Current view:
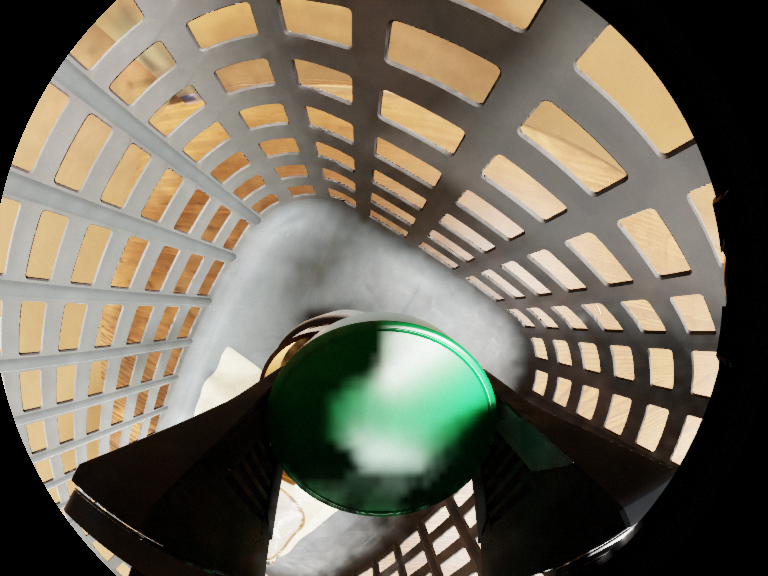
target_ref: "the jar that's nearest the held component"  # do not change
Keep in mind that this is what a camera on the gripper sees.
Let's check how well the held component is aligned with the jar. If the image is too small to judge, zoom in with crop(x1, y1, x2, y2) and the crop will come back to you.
crop(180, 176, 580, 576)
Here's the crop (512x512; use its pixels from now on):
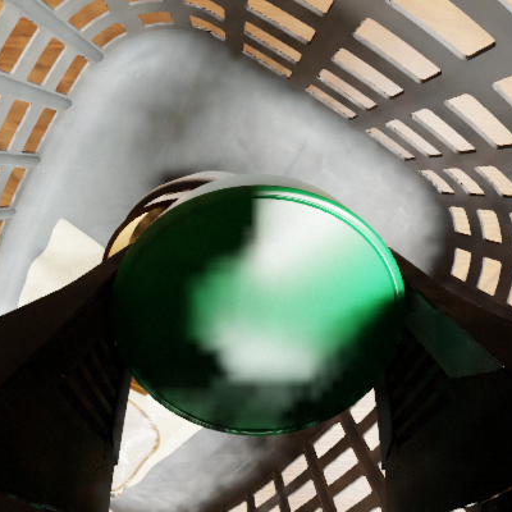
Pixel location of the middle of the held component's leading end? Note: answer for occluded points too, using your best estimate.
(257, 297)
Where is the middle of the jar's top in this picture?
(190, 293)
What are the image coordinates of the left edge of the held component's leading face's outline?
(135, 271)
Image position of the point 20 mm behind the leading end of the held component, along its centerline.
(259, 336)
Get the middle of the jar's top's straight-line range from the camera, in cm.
10.8 cm
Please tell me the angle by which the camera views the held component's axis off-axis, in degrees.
26°
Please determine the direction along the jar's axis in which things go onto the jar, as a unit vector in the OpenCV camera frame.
[-0.03, 0.02, 1.00]
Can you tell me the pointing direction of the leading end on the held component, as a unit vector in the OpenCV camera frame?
[-0.03, 0.00, 1.00]
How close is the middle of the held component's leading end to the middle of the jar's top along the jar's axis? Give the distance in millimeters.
10.4 mm
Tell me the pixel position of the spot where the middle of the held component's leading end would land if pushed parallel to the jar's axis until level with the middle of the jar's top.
(256, 283)
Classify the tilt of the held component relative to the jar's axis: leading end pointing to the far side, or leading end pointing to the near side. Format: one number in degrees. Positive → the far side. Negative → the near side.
-1
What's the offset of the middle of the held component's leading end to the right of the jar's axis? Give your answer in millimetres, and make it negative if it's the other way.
18.7
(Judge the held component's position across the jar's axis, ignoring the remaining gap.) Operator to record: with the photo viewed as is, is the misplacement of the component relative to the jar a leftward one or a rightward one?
Rightward
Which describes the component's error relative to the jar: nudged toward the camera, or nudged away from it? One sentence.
It's nudged toward the camera.
